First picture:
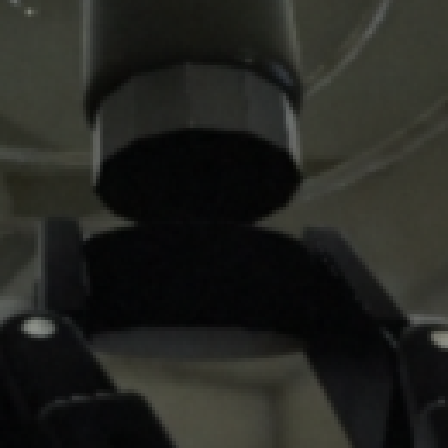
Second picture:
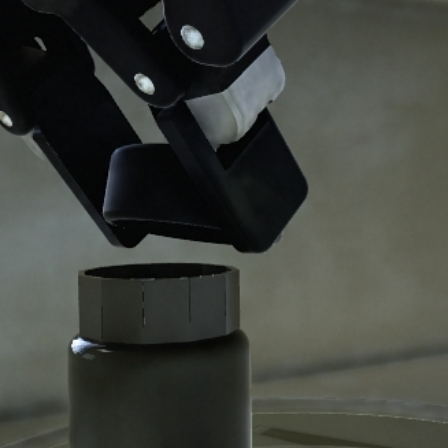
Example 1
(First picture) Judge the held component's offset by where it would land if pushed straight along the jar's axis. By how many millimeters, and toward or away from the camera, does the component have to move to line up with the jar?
9.9 mm toward the camera.
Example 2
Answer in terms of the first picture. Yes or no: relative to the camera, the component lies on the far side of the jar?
Yes
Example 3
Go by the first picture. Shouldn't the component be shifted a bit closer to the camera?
Yes
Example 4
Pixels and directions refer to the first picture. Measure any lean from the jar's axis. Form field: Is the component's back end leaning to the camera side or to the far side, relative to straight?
The back end leans 12.4° to the far side.
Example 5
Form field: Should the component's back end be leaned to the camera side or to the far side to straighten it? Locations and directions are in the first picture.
The back end should be leaned 12.4° to the camera side.
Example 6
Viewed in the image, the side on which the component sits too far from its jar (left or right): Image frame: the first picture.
Left
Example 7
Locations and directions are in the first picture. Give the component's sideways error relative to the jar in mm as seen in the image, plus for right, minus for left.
-2.1 mm
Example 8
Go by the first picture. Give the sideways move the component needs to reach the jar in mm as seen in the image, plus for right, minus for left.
+2.1 mm
